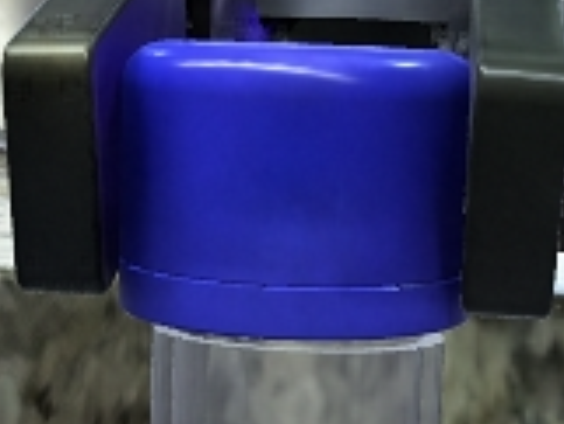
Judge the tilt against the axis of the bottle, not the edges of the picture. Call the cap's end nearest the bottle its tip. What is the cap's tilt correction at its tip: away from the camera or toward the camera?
The tip needs 3° toward the camera.
